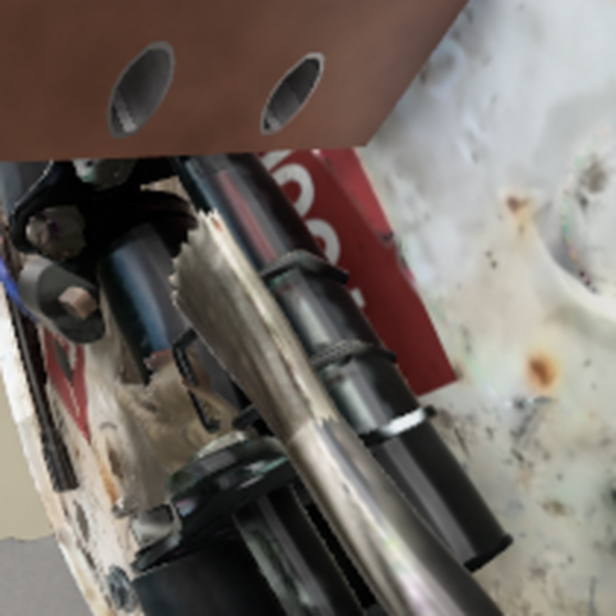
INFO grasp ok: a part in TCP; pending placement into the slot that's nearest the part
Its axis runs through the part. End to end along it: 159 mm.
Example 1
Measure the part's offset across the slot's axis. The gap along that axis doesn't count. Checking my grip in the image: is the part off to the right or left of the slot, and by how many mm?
Left, 3 mm
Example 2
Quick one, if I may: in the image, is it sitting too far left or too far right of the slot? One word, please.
left
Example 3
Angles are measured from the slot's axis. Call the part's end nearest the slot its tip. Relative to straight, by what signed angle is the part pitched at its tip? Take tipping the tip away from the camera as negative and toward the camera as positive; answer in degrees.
-11.6°
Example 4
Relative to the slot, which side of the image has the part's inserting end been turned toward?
Left
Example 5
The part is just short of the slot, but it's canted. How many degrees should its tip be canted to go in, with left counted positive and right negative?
-5.8°
